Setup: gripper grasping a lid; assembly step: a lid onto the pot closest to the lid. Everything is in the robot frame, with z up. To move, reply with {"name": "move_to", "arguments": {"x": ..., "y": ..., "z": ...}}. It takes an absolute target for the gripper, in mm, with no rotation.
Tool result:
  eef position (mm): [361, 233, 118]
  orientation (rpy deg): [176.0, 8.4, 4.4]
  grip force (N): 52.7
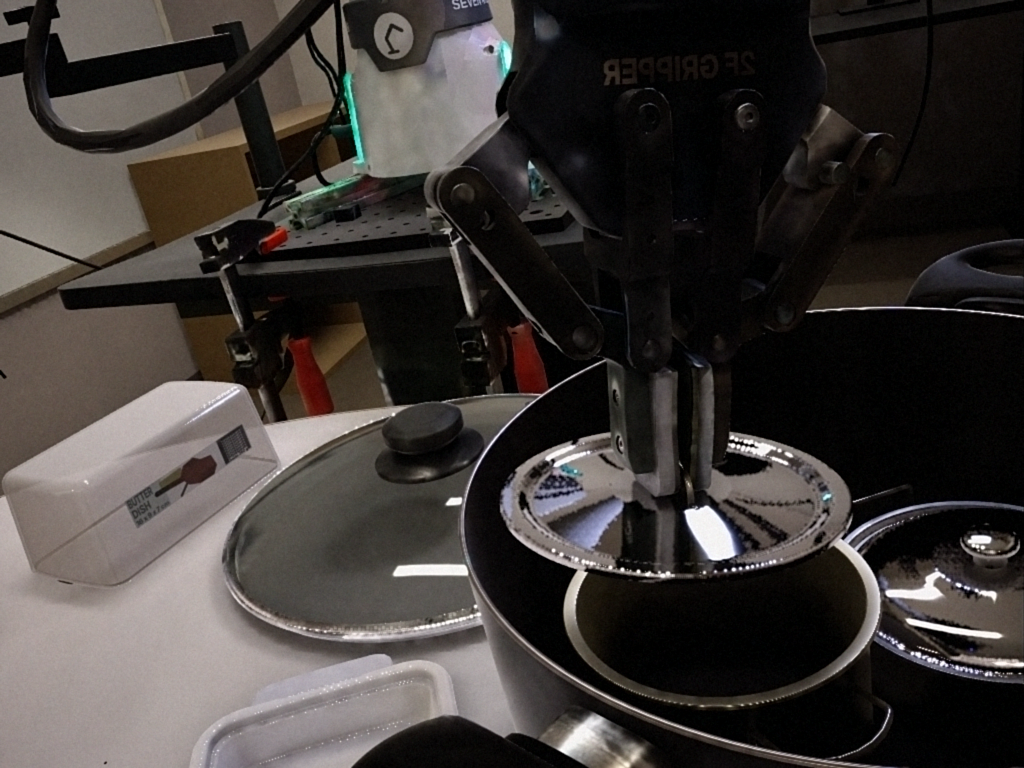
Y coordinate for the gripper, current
233 mm
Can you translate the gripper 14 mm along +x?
{"name": "move_to", "arguments": {"x": 375, "y": 233, "z": 118}}
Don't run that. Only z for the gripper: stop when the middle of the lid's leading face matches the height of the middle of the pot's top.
{"name": "move_to", "arguments": {"x": 361, "y": 233, "z": 77}}
